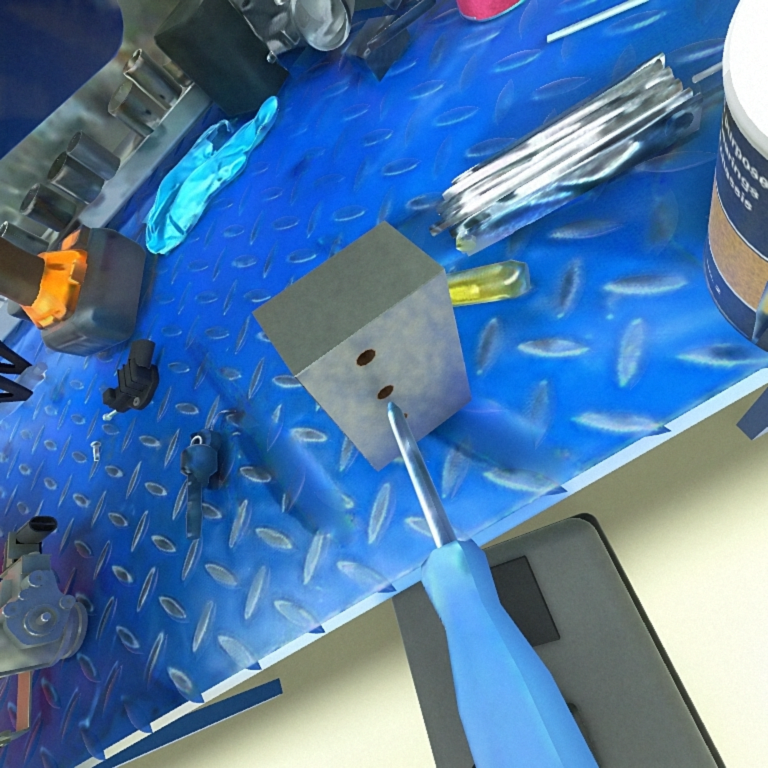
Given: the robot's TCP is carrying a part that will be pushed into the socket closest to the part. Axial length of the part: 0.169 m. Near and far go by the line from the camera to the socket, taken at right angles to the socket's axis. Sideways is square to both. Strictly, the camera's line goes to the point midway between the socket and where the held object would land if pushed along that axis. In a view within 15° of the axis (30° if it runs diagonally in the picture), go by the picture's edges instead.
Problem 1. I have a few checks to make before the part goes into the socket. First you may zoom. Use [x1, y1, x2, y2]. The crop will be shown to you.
[360, 350, 460, 450]
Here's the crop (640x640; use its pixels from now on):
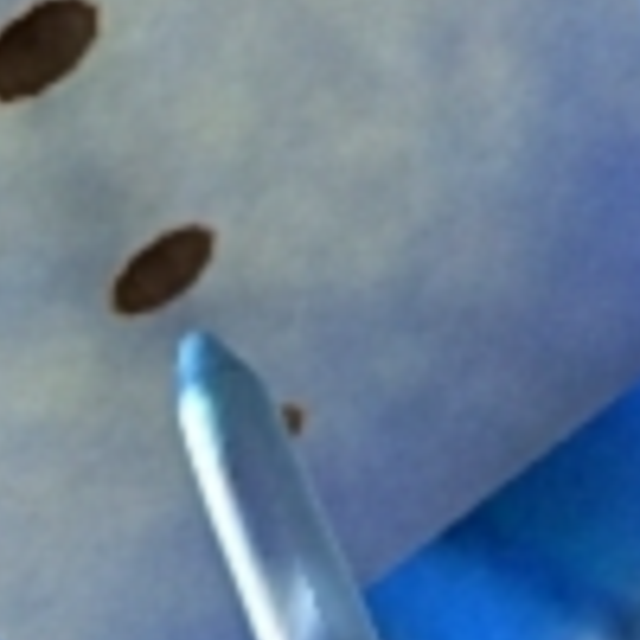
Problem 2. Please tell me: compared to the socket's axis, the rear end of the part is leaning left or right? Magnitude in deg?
Left, 10°
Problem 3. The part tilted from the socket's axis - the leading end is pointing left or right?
Right
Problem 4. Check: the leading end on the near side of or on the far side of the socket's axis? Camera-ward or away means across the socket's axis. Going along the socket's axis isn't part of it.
Far side
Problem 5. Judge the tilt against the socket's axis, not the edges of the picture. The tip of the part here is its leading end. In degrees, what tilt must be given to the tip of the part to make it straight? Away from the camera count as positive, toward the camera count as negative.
-23°
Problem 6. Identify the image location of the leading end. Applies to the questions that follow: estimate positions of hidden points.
[197, 344]
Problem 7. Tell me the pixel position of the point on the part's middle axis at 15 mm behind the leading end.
[258, 492]
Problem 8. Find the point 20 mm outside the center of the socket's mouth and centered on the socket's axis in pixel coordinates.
[355, 505]
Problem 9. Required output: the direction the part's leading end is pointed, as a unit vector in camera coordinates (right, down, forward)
[-0.22, -0.52, 0.82]
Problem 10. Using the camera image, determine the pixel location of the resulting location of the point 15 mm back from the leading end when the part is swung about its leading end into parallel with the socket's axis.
[336, 515]
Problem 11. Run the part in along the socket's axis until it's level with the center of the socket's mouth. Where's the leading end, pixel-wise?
[186, 331]
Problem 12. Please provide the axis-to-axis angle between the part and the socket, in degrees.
25°
